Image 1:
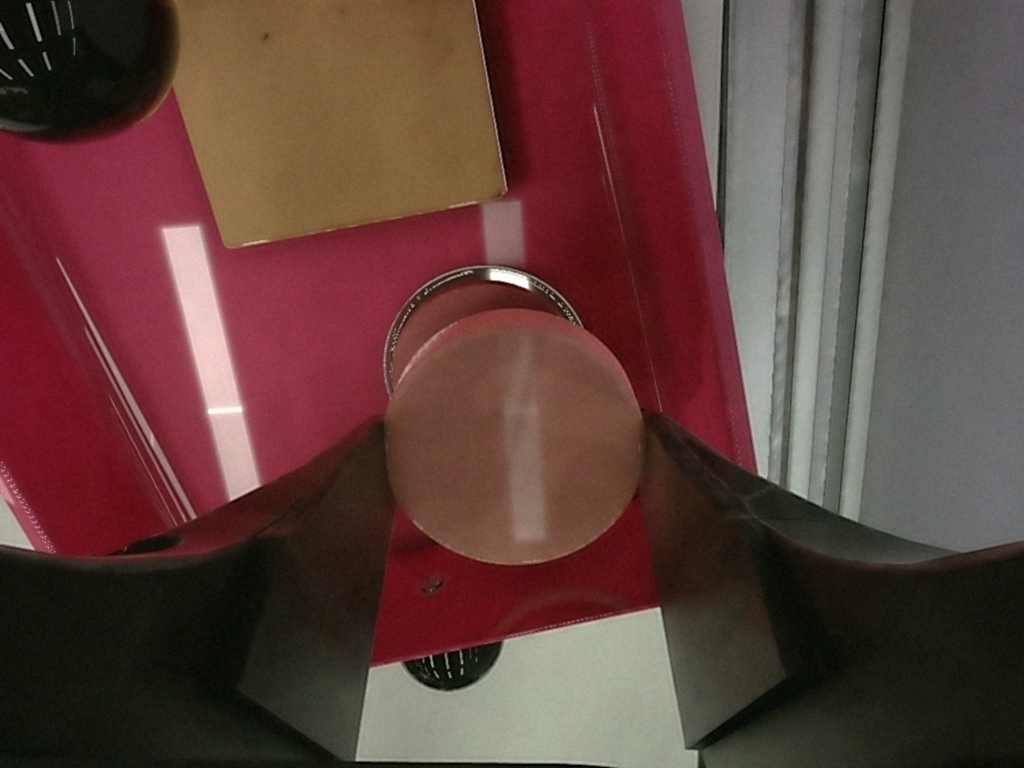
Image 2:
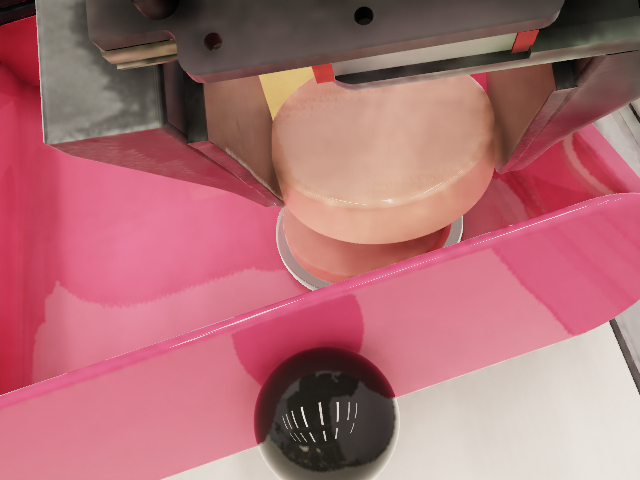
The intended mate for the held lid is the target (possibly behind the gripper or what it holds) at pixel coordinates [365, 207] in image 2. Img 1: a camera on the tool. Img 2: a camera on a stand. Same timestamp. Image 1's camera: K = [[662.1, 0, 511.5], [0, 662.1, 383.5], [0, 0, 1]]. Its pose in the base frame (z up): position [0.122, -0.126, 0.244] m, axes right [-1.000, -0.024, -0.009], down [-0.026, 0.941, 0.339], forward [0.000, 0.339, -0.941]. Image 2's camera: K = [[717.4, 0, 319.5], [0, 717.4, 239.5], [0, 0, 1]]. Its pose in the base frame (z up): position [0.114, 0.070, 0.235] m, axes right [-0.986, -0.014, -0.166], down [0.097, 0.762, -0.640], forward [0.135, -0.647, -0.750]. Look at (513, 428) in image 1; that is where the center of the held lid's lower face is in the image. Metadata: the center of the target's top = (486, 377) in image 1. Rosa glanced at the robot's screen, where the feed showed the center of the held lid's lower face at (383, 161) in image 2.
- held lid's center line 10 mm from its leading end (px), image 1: (513, 447)
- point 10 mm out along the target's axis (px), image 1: (484, 391)
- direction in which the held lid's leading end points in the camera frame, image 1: [0.02, -0.34, 0.94]
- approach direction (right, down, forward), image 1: [0.01, -0.34, 0.94]
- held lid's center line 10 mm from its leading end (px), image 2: (379, 131)
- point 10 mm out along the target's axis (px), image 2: (360, 182)
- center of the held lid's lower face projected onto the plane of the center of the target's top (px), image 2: (391, 216)
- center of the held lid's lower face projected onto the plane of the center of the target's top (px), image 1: (514, 395)

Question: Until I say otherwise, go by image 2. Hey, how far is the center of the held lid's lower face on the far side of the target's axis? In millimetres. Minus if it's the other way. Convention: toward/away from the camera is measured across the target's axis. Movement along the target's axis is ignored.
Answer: -5

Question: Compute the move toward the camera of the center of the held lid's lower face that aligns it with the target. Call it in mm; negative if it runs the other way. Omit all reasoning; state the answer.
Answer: -5

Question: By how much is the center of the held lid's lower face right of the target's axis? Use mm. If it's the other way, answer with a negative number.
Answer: 7

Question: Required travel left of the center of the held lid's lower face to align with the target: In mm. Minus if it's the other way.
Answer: 7
